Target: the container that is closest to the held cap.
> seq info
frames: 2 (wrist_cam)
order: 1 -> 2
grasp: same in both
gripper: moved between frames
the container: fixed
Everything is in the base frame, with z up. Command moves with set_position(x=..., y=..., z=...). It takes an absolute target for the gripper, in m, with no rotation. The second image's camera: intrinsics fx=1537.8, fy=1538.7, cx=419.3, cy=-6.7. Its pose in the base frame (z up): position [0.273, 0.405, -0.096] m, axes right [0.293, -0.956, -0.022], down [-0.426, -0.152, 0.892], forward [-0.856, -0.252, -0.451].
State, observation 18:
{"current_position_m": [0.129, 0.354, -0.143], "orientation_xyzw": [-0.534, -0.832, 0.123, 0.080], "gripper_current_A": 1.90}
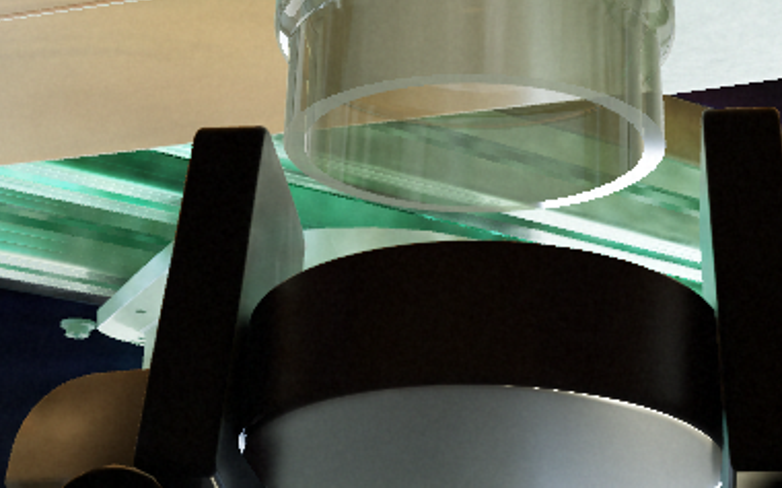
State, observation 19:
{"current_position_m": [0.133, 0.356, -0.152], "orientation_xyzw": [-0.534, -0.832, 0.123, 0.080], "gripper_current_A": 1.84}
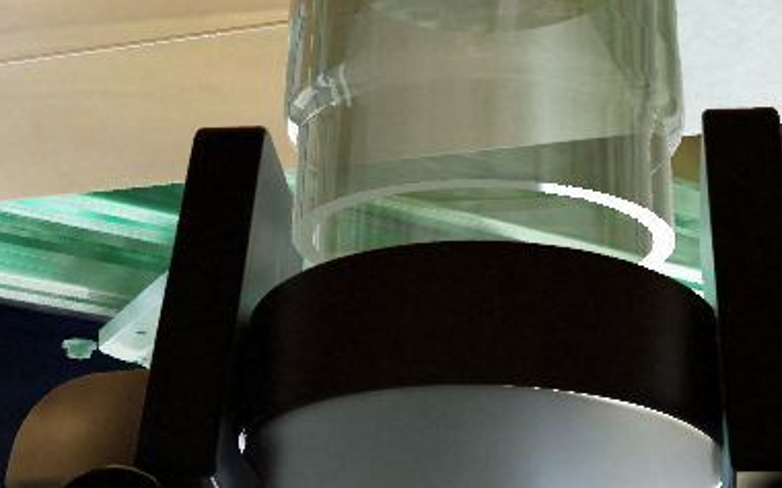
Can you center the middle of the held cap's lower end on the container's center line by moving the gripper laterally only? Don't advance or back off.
set_position(x=0.126, y=0.354, z=-0.152)
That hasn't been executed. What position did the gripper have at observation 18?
[0.129, 0.354, -0.143]
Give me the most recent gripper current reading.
1.84 A
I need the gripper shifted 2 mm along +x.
set_position(x=0.135, y=0.356, z=-0.152)
